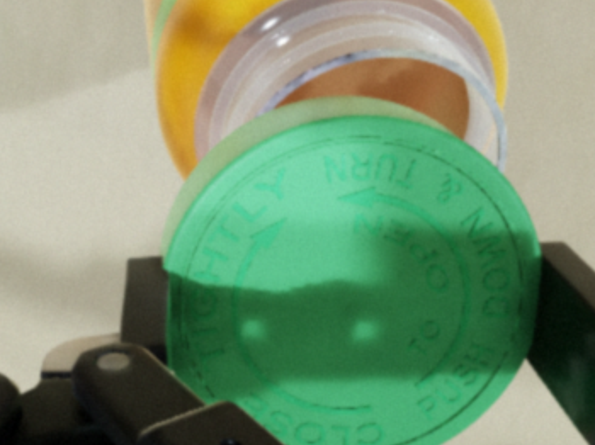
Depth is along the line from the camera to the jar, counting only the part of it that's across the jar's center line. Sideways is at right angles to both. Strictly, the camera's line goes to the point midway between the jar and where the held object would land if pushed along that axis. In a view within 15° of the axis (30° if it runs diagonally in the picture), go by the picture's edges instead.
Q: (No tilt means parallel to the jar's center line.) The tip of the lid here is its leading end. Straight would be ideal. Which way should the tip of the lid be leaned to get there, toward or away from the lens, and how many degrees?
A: Toward the lens, 19°
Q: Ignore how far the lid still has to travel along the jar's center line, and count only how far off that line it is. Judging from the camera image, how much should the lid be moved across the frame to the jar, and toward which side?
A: 13.4 mm toward the right
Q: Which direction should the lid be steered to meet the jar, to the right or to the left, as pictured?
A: It should be steered to the right.
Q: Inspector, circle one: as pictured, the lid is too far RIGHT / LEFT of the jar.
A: Left
